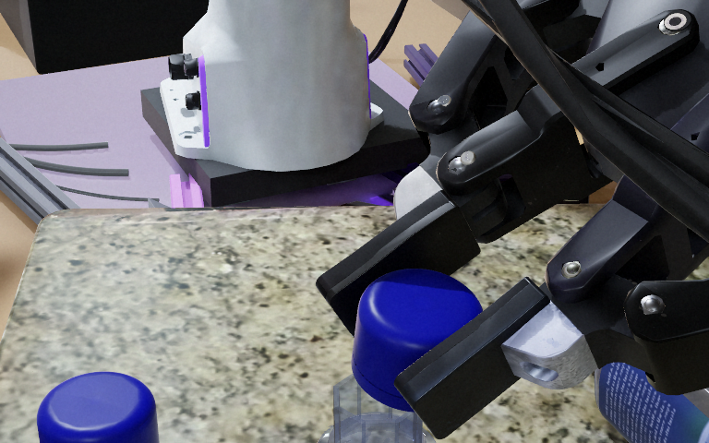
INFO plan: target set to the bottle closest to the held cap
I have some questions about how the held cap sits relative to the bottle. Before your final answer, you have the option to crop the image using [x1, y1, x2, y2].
[290, 203, 530, 443]
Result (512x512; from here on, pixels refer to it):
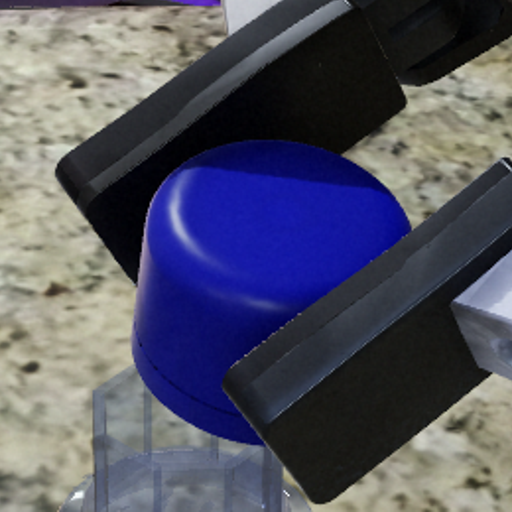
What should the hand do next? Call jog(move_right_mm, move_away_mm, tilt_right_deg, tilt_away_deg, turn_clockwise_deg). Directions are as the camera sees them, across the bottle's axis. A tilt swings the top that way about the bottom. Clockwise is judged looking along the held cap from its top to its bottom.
jog(-8.2, 12.2, -5, 8, 0)
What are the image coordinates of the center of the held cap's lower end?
(261, 351)
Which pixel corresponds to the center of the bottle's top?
(187, 409)
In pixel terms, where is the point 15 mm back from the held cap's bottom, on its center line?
(278, 252)
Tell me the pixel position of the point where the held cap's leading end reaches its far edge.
(263, 263)
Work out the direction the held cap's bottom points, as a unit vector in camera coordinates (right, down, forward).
[-0.10, 0.79, 0.61]
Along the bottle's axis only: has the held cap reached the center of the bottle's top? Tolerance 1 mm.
no
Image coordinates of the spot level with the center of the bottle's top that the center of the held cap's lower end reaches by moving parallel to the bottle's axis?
(256, 477)
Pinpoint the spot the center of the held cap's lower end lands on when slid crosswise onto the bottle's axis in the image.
(190, 286)
